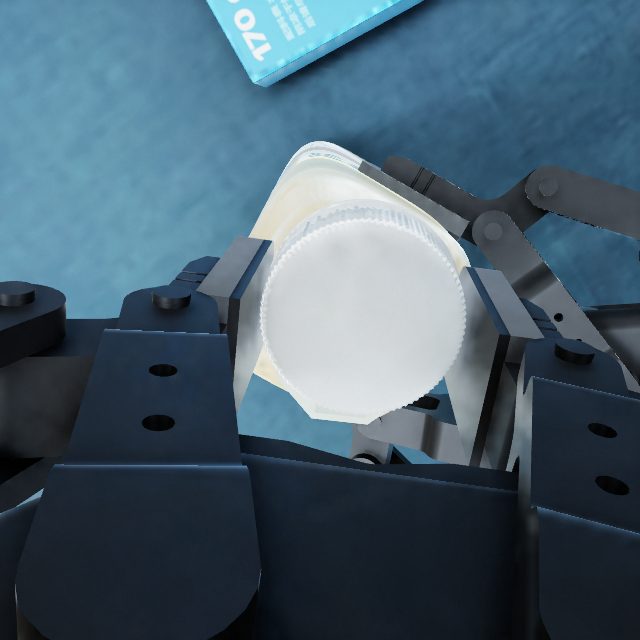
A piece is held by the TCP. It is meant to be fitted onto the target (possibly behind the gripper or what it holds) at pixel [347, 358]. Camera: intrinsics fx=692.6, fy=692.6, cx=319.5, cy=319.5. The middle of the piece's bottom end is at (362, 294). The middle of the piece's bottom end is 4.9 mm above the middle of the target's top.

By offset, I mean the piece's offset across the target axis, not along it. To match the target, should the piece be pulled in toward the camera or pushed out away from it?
Pushed out
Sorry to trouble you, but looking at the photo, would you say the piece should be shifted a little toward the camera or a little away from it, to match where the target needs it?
away
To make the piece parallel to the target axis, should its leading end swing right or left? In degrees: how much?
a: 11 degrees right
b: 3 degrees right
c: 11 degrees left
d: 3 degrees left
d
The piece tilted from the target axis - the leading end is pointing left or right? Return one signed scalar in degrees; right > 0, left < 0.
3
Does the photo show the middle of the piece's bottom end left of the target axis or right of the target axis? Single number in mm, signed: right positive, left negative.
4.6
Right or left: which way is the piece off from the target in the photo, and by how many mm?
Right, 4.6 mm
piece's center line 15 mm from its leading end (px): (362, 317)
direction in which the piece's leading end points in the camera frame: [0.06, -0.30, 0.95]
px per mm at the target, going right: 4.8
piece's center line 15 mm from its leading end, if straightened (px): (366, 317)
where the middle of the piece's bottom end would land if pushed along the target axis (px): (361, 287)
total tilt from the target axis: 3 degrees
